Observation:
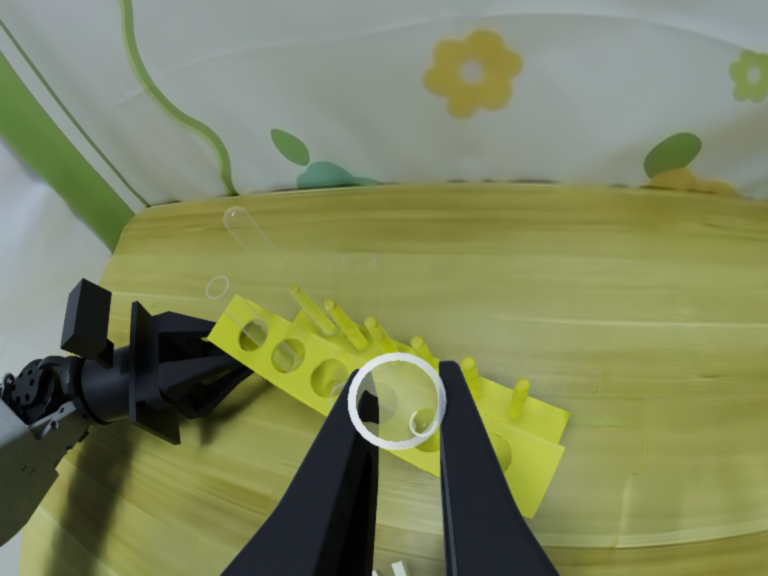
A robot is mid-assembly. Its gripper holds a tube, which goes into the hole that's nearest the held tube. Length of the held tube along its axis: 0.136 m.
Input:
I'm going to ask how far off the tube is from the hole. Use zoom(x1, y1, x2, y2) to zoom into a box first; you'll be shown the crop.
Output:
zoom(380, 370, 480, 470)
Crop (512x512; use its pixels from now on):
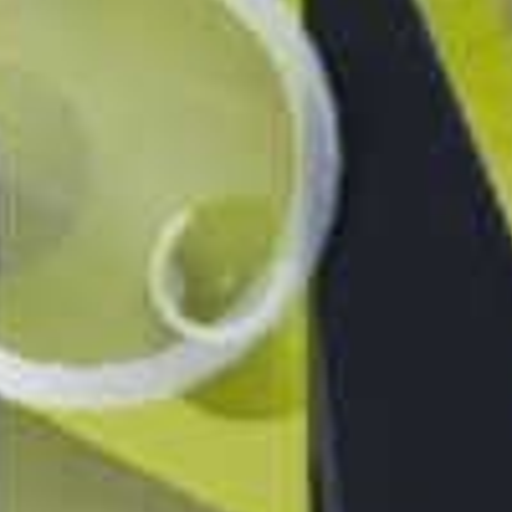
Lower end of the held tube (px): [224, 267]
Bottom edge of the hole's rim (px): [261, 421]

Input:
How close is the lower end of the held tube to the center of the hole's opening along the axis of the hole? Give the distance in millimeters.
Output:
Unclear from nearly end-on: about 0 to 17 mm. A look from the side would settle it.

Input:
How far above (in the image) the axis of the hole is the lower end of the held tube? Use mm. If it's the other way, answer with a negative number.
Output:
2.1
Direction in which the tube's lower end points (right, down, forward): [0.13, 0.35, 0.93]
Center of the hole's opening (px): [257, 306]
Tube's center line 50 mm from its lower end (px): [203, 251]
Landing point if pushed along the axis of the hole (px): [240, 287]
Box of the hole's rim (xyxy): [142, 193, 374, 421]

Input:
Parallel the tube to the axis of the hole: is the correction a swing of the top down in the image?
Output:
No

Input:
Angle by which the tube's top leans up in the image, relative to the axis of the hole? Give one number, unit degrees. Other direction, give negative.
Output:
-10
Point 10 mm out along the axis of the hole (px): [242, 288]
